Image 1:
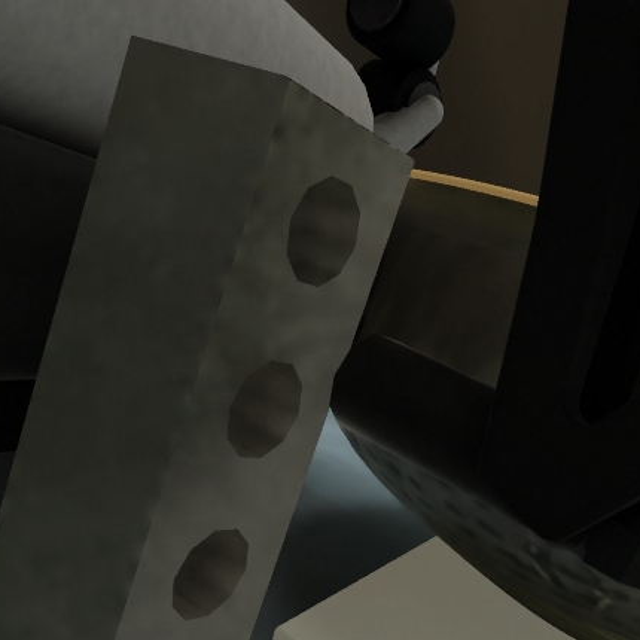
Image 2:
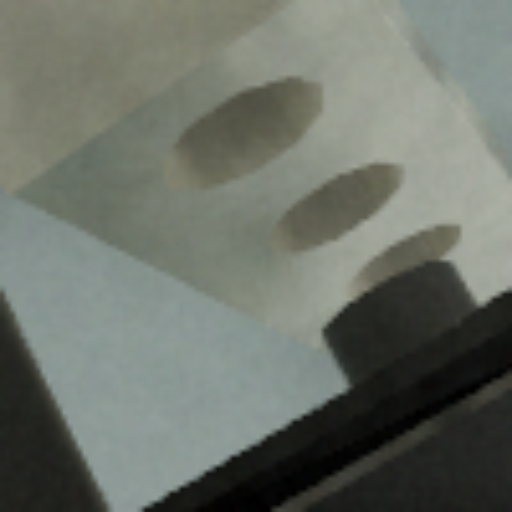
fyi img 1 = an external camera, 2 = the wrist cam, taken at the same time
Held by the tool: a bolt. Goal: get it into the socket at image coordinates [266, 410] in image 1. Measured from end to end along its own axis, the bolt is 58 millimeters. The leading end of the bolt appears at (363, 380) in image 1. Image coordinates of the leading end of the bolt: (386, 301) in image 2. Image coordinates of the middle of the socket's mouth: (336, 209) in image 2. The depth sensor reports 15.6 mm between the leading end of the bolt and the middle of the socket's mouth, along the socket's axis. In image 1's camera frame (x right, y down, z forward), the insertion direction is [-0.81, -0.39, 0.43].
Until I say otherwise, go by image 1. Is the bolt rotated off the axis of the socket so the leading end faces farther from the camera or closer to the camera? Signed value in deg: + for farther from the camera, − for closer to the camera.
1
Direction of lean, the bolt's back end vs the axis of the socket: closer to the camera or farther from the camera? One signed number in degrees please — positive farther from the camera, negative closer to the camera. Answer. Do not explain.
-1
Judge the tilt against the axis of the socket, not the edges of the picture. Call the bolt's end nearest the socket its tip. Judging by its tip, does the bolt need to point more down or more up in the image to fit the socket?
down
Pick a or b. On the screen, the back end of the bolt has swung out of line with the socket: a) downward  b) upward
a
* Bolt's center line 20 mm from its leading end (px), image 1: (465, 432)
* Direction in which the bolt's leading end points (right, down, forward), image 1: [-0.79, -0.43, 0.44]
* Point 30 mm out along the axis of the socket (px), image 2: (473, 434)
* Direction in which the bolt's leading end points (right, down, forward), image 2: [-0.51, -0.82, 0.28]
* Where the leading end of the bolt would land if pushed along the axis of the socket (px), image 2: (313, 180)
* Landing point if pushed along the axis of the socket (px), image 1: (290, 348)
